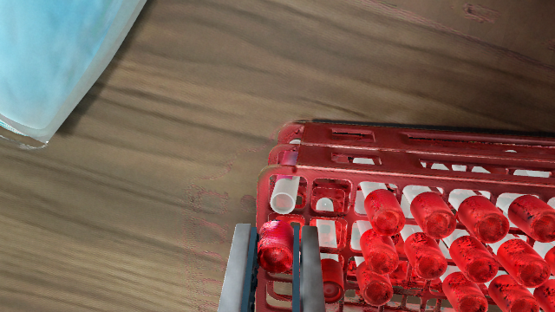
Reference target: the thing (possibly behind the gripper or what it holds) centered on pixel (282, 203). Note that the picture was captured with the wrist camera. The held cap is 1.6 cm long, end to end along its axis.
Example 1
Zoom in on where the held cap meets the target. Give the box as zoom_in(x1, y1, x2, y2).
zoom_in(250, 160, 370, 280)
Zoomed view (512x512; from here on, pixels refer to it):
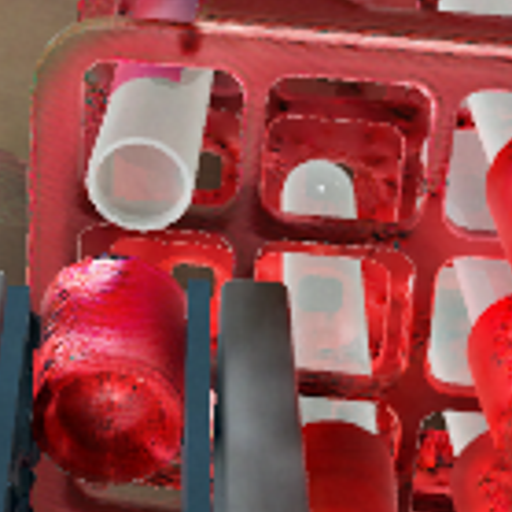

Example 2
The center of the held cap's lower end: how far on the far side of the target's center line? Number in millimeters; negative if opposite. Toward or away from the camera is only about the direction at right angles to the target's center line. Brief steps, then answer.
Leading end at (115, 316), target at (139, 184)
Gap along the axis ≈ 18.3 mm
Pushed straight on, it lands at (138, 220)
Its miss has a component of 35.1 px away from the camera
Scale that way ≈ 8.36 px/mm
Offset = 35.1 / 8.36 = 4.2 mm
Answer: 4.2
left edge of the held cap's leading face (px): (41, 302)
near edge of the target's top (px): (151, 137)
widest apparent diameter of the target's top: 109 px
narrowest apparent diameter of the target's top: 95 px
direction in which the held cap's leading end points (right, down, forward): [0.04, -0.40, 0.92]
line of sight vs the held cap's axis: 34 deg
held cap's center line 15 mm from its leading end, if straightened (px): (92, 411)
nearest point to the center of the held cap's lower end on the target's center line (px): (116, 278)
